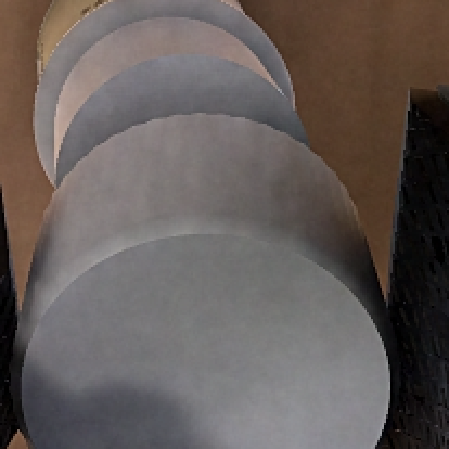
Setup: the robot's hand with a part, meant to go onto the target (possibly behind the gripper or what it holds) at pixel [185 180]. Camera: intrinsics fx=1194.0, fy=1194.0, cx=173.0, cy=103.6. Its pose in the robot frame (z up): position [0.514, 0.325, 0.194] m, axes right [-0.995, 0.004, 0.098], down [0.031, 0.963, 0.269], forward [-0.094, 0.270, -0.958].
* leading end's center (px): (200, 265)
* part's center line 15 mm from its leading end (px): (203, 341)
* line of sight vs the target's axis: 20°
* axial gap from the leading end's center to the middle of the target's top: 17.0 mm
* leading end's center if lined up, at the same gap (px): (202, 231)
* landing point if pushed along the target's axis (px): (184, 210)
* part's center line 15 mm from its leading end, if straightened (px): (218, 325)
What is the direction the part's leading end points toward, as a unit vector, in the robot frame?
[-0.10, -0.12, -0.99]
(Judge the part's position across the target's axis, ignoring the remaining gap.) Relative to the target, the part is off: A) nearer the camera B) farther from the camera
B
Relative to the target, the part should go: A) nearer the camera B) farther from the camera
A
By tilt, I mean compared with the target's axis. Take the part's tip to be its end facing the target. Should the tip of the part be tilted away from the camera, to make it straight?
Yes
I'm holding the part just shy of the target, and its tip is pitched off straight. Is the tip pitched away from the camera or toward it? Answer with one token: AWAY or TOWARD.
TOWARD
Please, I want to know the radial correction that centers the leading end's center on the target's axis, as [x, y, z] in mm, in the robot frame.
[-0.1, -4.0, 0.0]
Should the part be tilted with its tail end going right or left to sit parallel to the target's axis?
right
